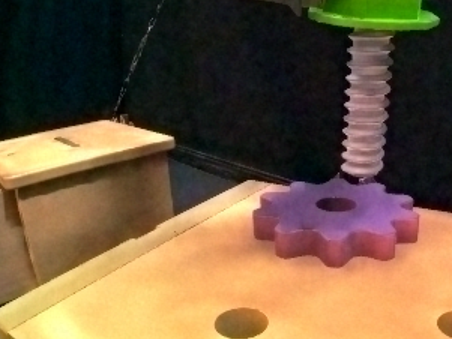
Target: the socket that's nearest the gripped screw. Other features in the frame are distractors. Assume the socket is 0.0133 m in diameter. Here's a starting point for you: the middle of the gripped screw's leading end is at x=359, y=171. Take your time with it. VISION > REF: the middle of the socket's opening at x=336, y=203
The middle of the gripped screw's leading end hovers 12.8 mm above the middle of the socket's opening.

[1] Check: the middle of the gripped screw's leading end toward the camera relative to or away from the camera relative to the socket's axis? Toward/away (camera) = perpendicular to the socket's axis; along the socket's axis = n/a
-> toward
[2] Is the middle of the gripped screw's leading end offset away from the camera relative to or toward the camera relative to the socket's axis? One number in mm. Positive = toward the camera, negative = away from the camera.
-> 5.2
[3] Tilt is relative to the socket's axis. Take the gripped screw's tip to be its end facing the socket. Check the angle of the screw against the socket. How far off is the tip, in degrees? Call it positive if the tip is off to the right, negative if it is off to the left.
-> -2°
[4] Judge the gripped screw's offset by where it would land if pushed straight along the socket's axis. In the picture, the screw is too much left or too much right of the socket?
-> Too much right
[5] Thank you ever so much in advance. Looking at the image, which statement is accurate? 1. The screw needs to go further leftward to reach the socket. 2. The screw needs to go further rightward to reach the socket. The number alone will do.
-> 1
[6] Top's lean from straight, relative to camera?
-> 12° toward the camera.
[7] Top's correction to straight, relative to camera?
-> 12° away from the camera.
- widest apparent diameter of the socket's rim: 41 px
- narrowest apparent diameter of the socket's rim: 15 px
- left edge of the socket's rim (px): x=315, y=203
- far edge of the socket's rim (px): x=337, y=196
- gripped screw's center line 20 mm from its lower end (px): x=363, y=109
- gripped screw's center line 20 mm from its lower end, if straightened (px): x=361, y=106
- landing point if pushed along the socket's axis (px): x=357, y=210
